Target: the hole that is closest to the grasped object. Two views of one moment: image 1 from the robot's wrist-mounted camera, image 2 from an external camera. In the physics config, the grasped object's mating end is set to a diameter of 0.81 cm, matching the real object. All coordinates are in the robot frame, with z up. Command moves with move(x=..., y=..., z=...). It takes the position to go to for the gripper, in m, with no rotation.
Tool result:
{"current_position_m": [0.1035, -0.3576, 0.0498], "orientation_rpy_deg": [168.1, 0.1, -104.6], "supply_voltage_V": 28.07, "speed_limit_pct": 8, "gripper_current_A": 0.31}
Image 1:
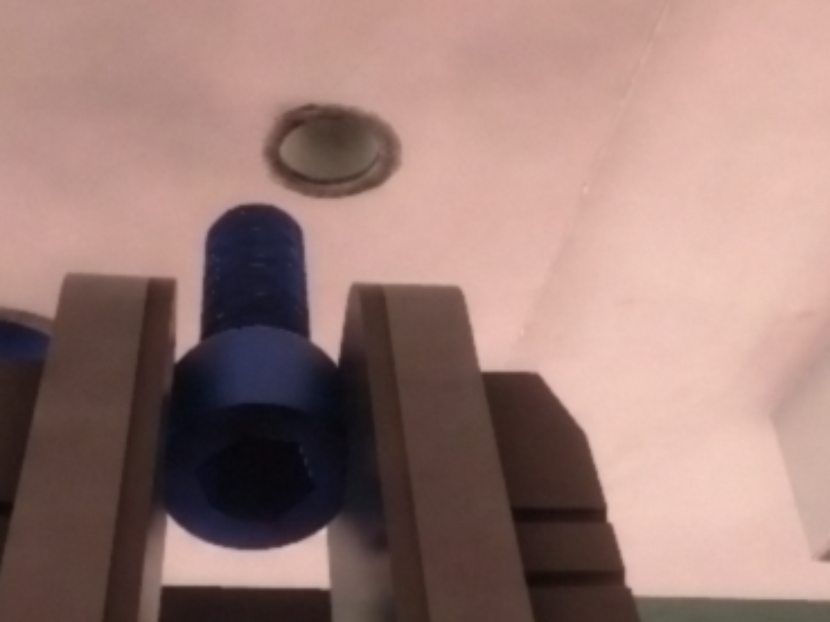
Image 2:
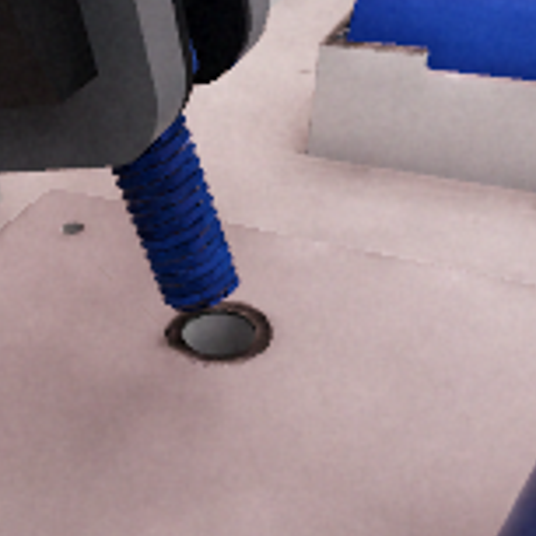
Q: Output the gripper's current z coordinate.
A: 0.0498 m
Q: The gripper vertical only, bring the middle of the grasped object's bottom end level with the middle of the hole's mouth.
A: move(x=0.1035, y=-0.3576, z=0.0397)
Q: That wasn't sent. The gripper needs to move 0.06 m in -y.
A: move(x=0.1035, y=-0.4176, z=0.0498)
